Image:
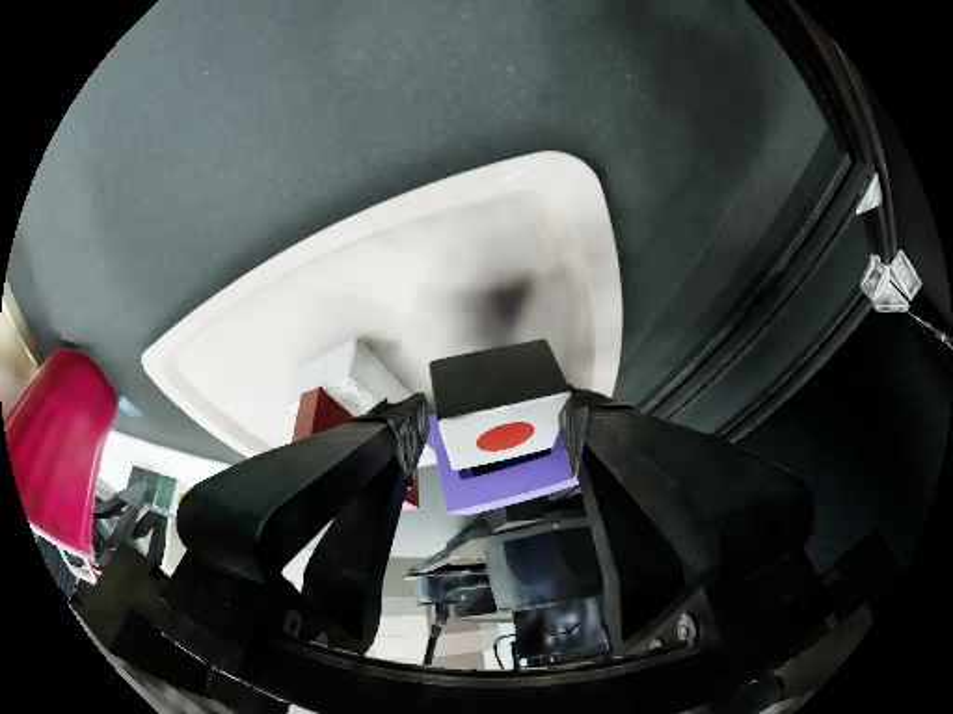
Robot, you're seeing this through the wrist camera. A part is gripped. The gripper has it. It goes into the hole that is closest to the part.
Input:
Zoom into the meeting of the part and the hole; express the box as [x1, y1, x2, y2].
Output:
[390, 300, 600, 510]
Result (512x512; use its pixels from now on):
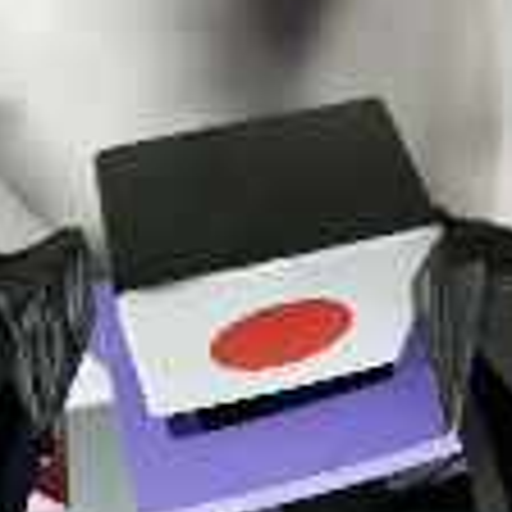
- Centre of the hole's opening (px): x=266, y=350
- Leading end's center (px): x=261, y=332
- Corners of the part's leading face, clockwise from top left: x=130, y=301, x=359, y=251, x=400, y=361, x=152, y=419
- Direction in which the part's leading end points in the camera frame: [0.07, 0.65, 0.76]
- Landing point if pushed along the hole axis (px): x=277, y=349
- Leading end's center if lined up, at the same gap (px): x=249, y=333
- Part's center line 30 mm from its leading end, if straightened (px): x=208, y=273

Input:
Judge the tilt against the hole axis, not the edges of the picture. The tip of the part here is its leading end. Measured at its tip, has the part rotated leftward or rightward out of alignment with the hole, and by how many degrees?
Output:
Leftward, 11°

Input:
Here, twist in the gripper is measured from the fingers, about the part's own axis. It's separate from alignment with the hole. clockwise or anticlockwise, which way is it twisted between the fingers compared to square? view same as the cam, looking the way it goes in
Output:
anticlockwise

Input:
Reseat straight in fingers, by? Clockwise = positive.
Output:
+13°

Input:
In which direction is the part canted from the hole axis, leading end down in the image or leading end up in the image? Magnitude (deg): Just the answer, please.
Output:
Down, 13°

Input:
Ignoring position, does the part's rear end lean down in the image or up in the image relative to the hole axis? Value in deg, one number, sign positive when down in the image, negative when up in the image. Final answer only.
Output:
-13

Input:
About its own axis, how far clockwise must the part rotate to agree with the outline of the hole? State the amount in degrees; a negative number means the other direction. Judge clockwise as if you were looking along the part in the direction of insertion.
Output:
1

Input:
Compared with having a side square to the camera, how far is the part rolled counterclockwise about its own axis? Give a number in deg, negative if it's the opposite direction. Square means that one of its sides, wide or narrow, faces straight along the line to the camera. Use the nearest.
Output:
12

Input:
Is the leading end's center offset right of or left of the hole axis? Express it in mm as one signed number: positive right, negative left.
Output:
2
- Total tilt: 17°
